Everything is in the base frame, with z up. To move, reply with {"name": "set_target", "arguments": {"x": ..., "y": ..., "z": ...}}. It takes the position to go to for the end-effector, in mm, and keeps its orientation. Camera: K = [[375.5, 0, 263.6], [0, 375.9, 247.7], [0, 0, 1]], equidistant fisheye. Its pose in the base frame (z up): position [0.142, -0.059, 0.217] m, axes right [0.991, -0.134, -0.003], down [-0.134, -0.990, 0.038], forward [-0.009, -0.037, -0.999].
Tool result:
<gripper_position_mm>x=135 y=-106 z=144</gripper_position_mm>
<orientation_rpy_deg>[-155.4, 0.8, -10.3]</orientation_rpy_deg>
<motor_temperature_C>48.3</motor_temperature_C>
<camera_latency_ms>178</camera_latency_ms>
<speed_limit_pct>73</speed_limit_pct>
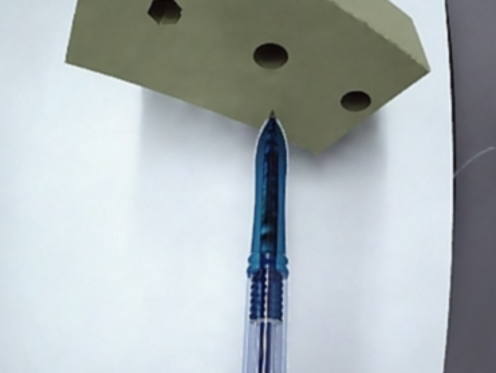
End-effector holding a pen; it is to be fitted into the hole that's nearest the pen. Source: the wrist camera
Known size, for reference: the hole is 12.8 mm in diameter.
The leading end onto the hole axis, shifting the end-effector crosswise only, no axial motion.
{"name": "set_target", "arguments": {"x": 133, "y": -106, "z": 144}}
